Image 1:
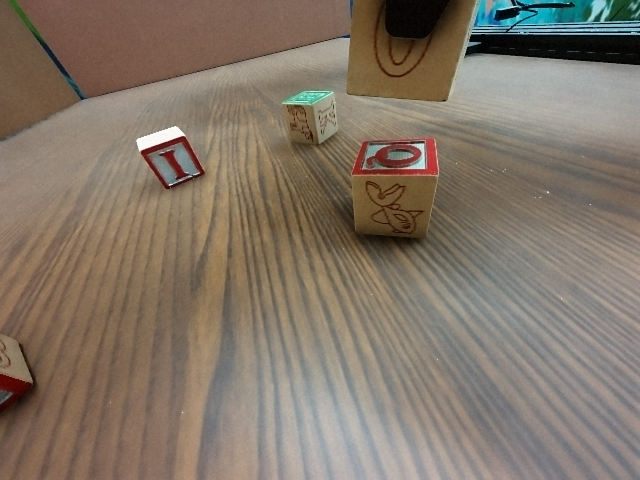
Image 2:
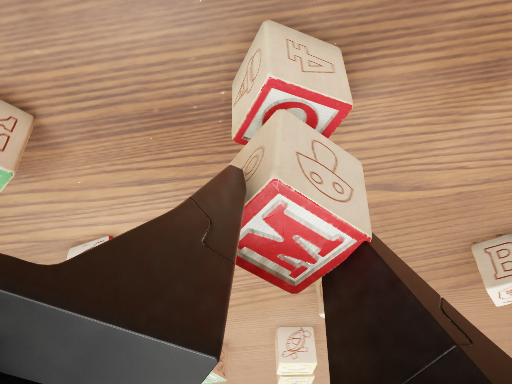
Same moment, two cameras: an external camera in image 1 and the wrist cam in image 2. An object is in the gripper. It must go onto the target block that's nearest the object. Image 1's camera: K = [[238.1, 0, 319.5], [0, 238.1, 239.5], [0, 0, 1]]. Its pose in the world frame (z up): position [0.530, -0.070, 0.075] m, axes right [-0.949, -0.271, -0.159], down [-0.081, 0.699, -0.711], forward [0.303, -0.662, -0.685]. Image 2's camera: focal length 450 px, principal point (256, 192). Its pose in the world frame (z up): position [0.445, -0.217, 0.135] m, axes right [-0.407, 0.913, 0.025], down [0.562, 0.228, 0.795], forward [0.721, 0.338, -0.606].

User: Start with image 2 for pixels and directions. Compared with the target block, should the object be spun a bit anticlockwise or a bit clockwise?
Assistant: anticlockwise
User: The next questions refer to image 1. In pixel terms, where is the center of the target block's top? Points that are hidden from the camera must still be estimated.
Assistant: (395, 154)
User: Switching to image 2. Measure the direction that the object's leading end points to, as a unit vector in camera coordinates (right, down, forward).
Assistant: [0.09, -0.65, 0.75]
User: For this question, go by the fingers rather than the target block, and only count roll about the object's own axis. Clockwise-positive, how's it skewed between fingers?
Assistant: +10°
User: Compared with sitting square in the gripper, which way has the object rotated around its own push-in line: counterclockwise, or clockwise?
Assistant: It has rotated clockwise, by 10 degrees.
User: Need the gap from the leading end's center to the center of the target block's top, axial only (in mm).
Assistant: 20.0 mm
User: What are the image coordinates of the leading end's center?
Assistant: (289, 168)
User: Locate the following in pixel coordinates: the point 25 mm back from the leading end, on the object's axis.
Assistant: (286, 229)
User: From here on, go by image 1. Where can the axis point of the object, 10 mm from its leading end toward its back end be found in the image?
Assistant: (409, 57)
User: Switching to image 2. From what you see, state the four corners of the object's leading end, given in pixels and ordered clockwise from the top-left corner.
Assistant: (280, 104), (364, 162), (297, 220), (219, 173)
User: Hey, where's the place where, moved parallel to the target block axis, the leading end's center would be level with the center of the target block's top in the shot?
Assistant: (285, 120)
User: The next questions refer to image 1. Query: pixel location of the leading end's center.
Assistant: (402, 95)
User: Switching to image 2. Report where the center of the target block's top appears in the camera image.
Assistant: (290, 124)
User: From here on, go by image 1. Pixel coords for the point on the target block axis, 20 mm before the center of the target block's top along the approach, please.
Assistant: (398, 97)
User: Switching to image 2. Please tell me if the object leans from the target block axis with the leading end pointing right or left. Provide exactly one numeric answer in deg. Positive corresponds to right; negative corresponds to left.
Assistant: 5
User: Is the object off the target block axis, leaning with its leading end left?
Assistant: no
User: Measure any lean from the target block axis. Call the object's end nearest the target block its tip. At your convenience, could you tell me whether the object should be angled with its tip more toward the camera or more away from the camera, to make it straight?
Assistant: Toward
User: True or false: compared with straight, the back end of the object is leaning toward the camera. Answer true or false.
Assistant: true
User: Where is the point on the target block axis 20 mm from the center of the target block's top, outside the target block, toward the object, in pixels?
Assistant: (295, 172)
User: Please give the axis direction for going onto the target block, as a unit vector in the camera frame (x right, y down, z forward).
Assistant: [-0.02, -0.80, 0.61]
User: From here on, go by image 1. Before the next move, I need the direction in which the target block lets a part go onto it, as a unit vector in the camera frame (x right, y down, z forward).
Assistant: [0.16, 0.71, 0.69]
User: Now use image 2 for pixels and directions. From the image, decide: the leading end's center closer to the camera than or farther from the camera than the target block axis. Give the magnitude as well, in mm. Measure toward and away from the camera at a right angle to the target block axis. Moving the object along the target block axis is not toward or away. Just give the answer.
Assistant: closer, 2.1 mm
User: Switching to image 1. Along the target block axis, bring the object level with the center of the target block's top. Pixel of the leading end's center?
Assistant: (398, 151)
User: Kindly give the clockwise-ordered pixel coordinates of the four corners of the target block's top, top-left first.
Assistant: (362, 140), (435, 136), (440, 174), (349, 174)
